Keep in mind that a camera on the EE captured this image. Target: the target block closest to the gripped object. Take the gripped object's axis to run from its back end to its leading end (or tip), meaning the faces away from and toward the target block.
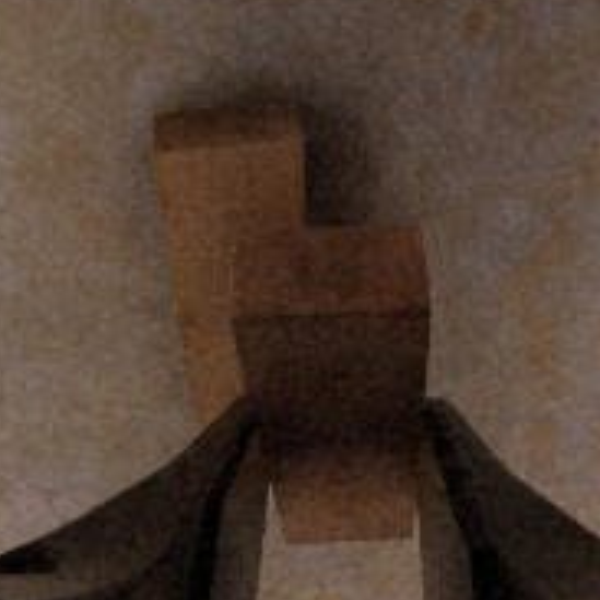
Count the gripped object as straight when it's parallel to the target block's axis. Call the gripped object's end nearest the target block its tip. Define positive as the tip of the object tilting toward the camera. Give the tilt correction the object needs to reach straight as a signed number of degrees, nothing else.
-12
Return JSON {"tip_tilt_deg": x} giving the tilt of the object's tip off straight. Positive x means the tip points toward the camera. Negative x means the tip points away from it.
{"tip_tilt_deg": 12}
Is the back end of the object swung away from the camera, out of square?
Yes
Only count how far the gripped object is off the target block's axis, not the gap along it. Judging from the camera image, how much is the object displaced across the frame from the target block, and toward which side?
14.1 mm toward the right
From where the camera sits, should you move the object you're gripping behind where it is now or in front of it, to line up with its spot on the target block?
Behind
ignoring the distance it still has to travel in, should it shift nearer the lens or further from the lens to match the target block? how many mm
further from the lens, 1.8 mm
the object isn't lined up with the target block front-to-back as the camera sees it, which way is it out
forward, toward the camera
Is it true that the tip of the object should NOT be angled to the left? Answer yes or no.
no
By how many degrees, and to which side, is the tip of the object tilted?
11° to the right
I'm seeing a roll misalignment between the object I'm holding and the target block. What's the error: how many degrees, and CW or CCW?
3° CCW
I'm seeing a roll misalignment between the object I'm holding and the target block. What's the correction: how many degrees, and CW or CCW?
3° CW
